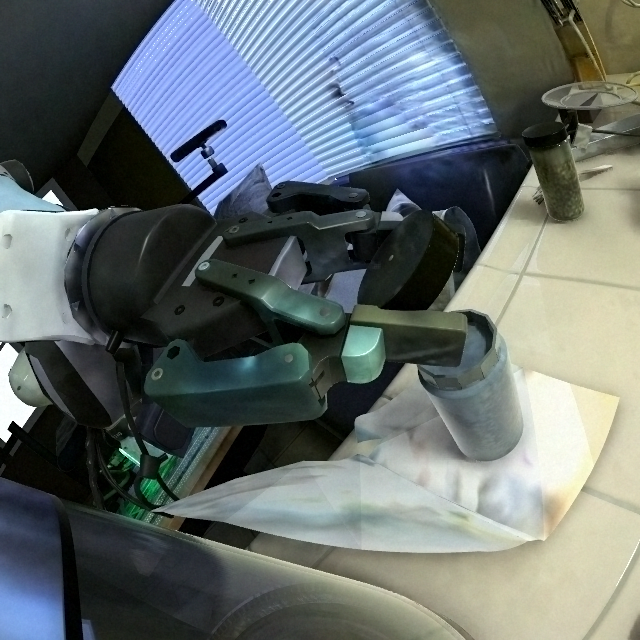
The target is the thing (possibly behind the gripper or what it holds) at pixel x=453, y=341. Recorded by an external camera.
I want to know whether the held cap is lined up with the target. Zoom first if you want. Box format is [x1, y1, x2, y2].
[320, 180, 550, 410]
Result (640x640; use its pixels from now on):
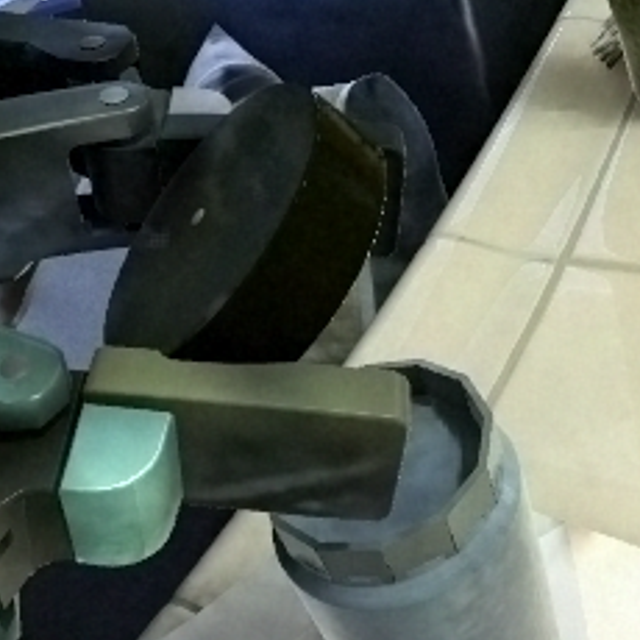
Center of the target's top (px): [372, 448]
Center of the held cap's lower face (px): [270, 268]
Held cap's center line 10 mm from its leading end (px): [212, 228]
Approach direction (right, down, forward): [0.54, 0.68, 0.49]
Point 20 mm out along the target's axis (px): [329, 354]
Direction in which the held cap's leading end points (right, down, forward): [0.85, 0.48, 0.24]
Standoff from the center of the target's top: 3.5 cm
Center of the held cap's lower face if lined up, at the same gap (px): [289, 272]

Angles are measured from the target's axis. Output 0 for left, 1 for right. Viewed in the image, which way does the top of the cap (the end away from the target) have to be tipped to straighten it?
1

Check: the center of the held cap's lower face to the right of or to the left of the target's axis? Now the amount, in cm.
Left, 0.2 cm

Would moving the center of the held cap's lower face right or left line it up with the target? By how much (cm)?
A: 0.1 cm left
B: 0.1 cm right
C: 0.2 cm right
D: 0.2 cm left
C

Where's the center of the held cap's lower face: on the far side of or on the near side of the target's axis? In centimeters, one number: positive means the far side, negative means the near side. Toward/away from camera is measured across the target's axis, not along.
+0.3

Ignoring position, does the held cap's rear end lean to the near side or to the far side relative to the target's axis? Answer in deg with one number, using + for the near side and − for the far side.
-5

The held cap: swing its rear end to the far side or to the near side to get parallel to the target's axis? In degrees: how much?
Near side, 5°
